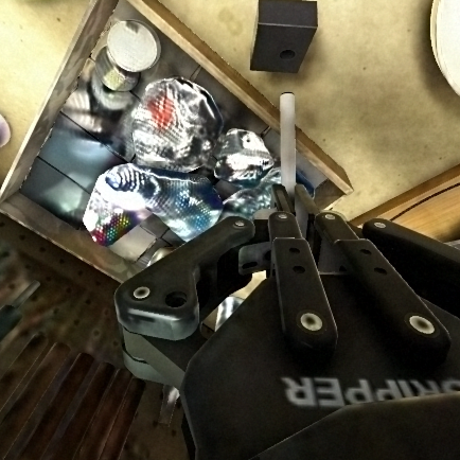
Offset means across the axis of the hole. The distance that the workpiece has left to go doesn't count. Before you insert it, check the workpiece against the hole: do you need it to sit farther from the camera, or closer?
Farther
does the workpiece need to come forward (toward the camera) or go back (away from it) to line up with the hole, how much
back, 2.0 mm
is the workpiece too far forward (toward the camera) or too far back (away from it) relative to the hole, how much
too far forward, 2.0 mm
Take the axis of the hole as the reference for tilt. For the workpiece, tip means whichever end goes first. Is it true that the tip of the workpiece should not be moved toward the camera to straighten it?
Yes
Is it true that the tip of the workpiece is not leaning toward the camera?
No
